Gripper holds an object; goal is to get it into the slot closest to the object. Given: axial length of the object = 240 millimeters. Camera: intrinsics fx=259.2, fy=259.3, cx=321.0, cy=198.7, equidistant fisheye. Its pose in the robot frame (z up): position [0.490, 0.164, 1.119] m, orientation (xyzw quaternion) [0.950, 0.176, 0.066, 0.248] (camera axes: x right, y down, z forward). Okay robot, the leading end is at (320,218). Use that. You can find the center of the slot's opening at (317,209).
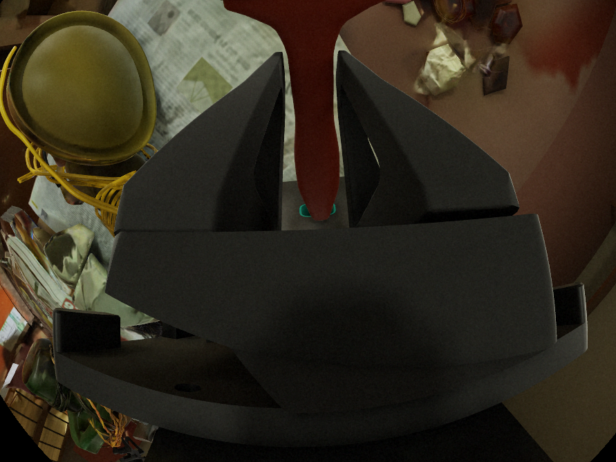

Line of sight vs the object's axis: 29.6°
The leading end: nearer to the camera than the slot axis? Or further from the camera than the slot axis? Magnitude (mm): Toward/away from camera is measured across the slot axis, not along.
Nearer, 11.2 mm
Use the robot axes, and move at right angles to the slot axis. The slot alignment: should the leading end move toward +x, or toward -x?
-x
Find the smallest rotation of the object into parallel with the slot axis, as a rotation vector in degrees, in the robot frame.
[-8, -4, 0]
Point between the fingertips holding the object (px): (310,63)
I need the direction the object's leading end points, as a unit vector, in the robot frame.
[0.37, -0.82, -0.44]
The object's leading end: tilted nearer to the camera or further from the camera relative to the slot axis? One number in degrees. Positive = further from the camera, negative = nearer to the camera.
+8.4
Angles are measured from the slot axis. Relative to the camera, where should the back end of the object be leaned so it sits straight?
Away from the camera
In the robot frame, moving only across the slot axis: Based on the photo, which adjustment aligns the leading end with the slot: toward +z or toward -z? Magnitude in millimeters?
-z, 10.6 mm
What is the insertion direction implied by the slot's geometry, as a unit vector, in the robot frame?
[0.40, -0.86, -0.31]
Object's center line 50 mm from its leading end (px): (317,171)
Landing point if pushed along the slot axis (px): (320,221)
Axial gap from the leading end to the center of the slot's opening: 3.2 mm
